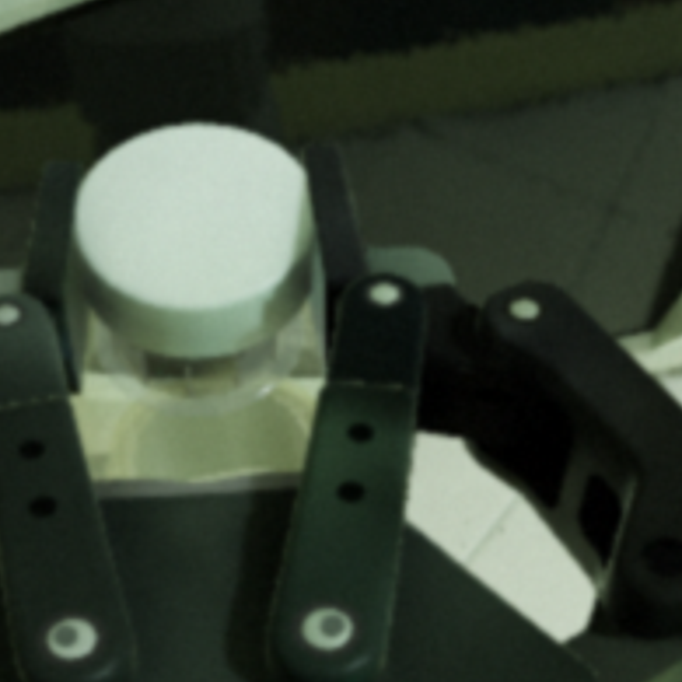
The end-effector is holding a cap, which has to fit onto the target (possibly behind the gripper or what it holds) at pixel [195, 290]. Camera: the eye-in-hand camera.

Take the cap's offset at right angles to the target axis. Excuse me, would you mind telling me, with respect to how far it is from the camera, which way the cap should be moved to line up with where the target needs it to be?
Farther from the camera

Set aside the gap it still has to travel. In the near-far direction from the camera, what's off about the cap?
It's too near the camera.
